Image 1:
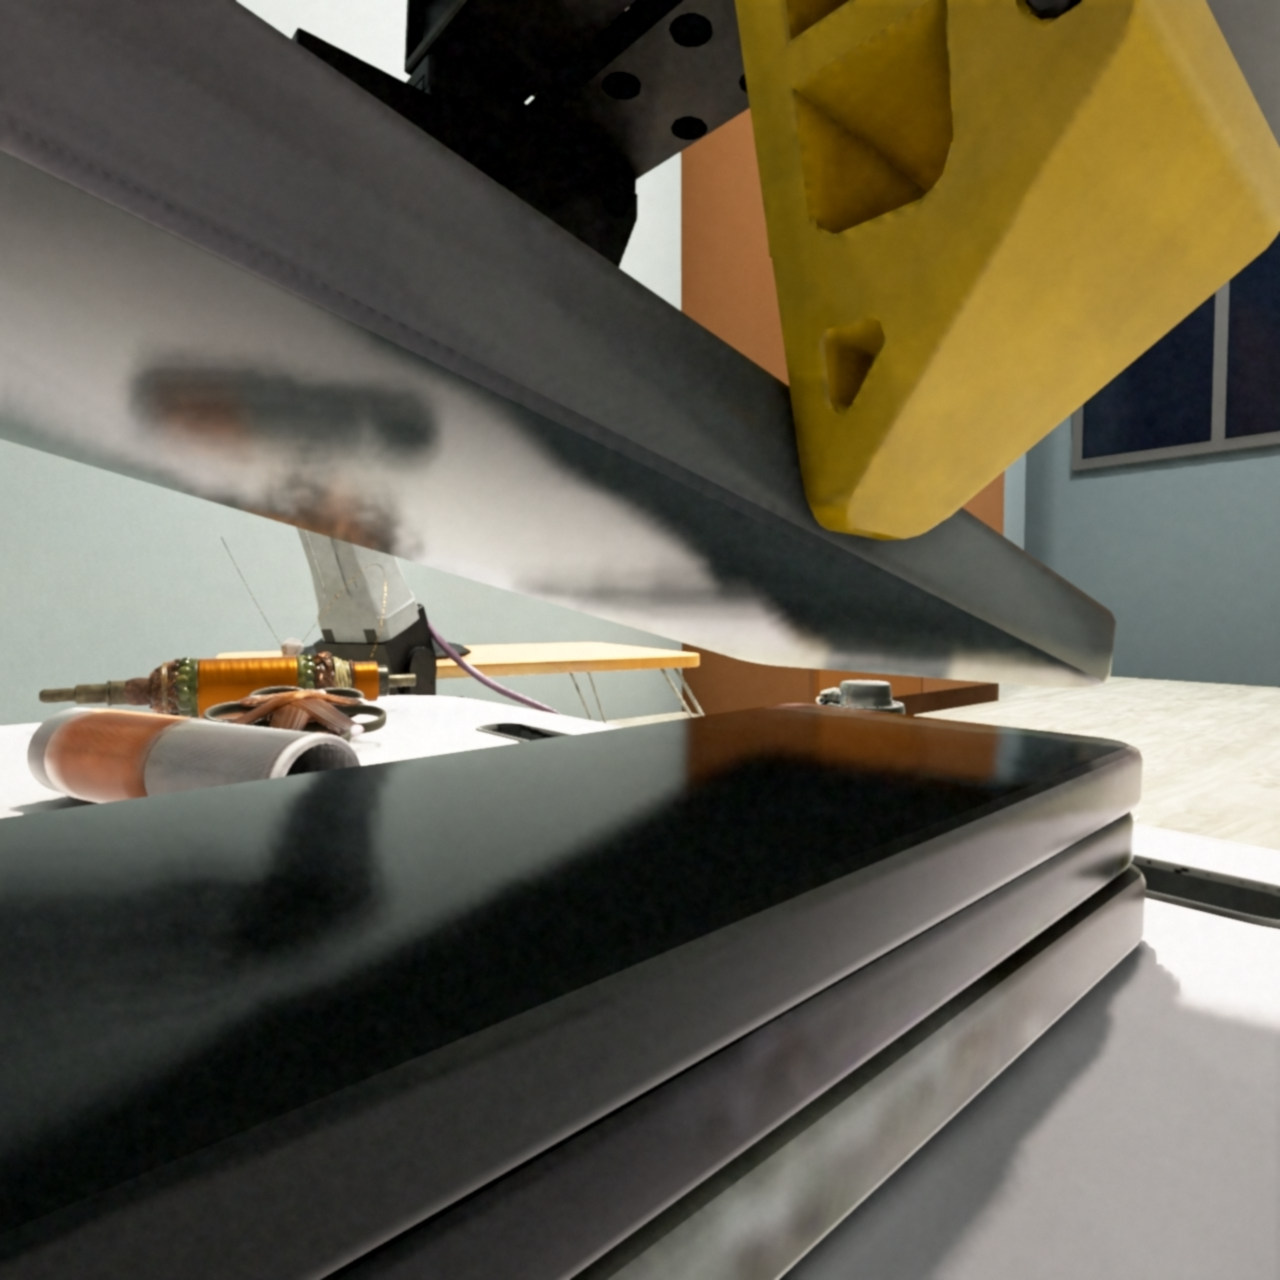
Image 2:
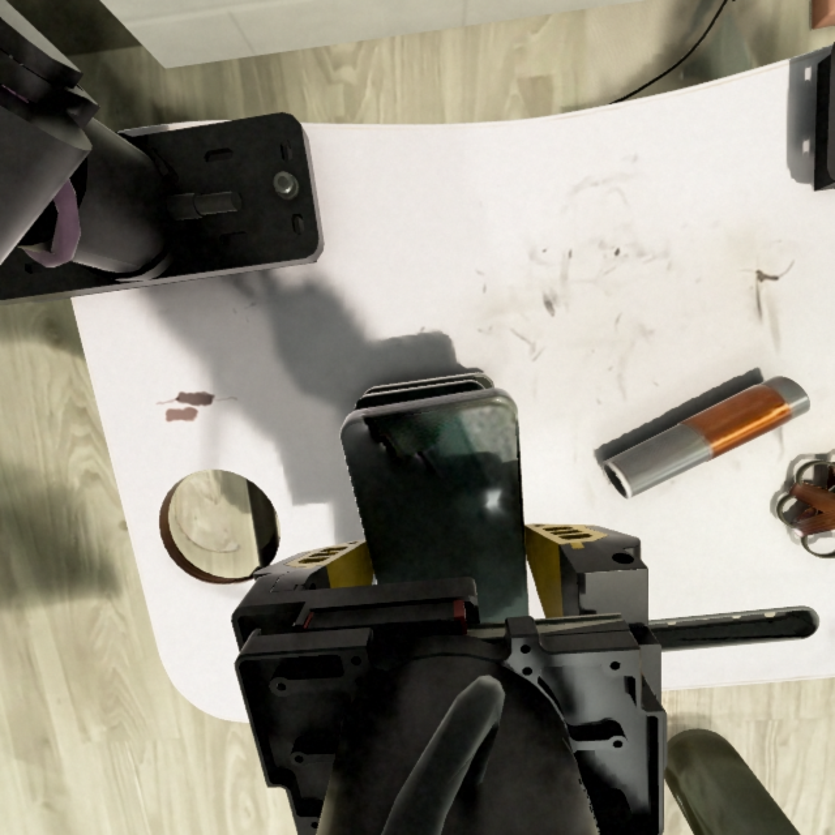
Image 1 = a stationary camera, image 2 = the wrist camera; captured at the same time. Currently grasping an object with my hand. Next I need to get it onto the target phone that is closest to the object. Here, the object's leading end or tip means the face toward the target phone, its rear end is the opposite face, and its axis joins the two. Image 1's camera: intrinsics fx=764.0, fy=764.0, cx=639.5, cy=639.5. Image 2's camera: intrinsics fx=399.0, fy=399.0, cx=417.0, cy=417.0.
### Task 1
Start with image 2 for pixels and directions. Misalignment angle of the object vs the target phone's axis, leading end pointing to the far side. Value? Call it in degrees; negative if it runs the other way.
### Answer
-14
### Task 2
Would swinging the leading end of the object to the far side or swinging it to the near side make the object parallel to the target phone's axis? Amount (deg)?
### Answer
far side, 14°
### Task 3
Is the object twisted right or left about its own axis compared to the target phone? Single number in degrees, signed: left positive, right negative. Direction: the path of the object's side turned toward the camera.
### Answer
-1
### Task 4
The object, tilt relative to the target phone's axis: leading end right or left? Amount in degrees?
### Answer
left, 1°
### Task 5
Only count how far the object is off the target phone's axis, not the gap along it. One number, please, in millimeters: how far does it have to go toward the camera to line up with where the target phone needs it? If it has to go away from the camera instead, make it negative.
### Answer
-5.2 mm
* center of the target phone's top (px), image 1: [650, 779]
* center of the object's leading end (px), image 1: [601, 570]
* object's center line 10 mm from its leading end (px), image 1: [615, 495]
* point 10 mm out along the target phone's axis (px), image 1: [650, 702]
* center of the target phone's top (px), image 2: [439, 525]
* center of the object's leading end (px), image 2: [446, 538]
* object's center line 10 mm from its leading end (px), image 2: [447, 553]
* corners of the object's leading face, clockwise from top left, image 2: [339, 407], [511, 383], [526, 638], [399, 650]
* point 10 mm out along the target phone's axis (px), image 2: [439, 533]
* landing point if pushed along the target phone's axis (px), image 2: [444, 516]
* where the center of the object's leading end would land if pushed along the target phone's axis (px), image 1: [602, 780]
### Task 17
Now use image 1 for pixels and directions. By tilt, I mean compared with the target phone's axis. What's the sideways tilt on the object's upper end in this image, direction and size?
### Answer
Right, 11°
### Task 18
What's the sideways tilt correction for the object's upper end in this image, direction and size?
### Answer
Left, 11°
